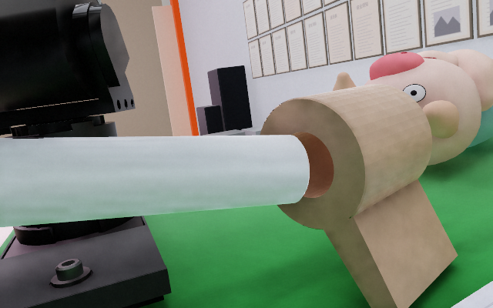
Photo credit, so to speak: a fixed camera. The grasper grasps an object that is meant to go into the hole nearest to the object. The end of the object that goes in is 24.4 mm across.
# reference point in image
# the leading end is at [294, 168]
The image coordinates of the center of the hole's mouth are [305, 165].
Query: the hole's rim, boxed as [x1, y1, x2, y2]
[279, 132, 333, 197]
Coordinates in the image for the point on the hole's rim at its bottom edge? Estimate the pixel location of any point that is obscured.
[317, 197]
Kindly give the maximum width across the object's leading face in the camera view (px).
68
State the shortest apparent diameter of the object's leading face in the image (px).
32
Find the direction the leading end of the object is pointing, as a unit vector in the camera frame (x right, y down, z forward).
[0.93, -0.03, 0.36]
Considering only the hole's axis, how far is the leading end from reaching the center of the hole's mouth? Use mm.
6.2 mm
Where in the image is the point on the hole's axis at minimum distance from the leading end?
[294, 169]
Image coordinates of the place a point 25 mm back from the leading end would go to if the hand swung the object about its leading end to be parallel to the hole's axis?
[244, 187]
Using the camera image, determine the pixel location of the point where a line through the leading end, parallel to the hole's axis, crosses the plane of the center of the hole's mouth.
[305, 164]
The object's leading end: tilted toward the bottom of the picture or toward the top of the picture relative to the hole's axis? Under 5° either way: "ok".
down
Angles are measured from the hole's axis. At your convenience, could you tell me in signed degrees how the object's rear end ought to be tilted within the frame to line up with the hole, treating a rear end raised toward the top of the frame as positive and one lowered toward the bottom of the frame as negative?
-15°
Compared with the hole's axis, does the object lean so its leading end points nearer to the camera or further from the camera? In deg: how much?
18° nearer
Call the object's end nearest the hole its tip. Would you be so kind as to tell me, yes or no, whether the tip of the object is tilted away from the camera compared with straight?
No
